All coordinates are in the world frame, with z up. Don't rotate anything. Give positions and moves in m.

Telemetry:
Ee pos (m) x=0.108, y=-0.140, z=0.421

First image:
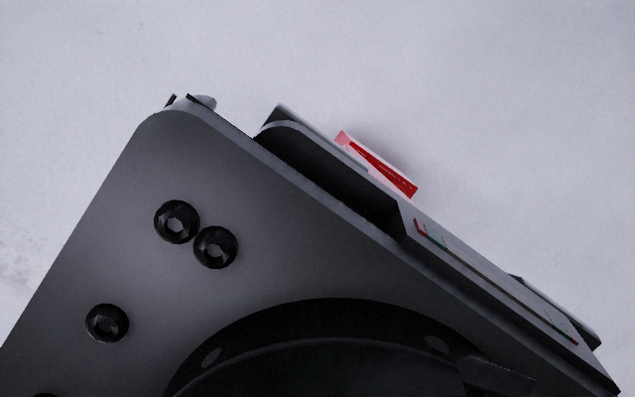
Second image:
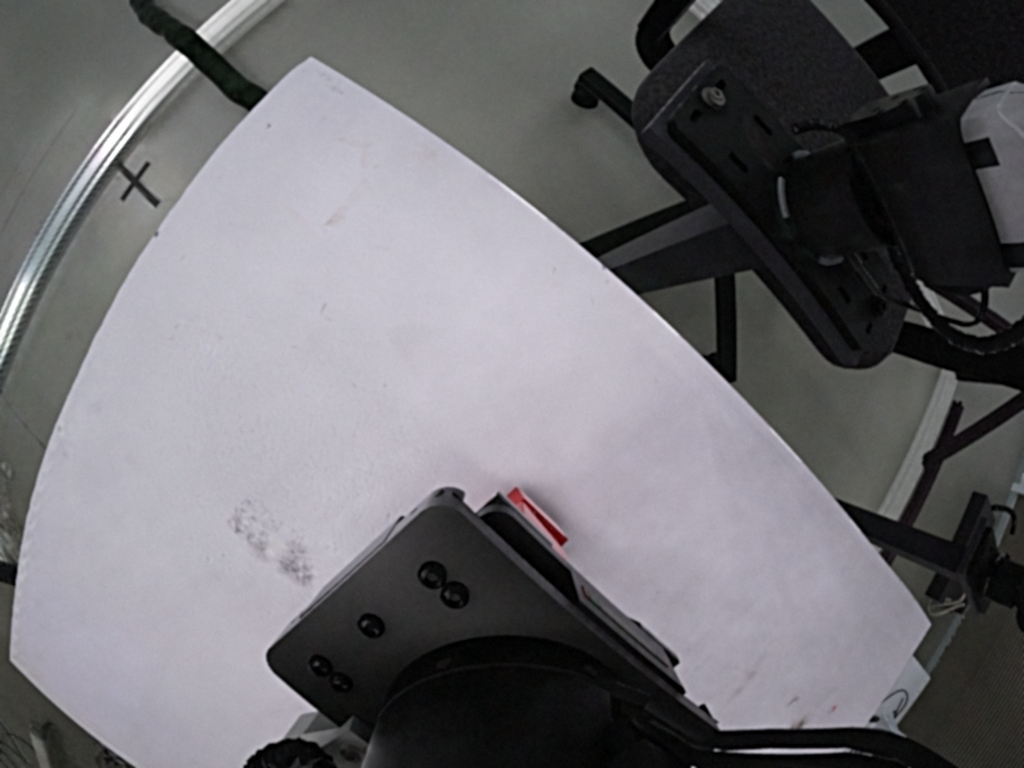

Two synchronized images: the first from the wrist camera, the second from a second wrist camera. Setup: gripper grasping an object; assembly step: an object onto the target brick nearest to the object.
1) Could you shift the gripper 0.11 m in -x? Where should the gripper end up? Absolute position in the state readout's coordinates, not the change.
x=-0.002, y=-0.140, z=0.421
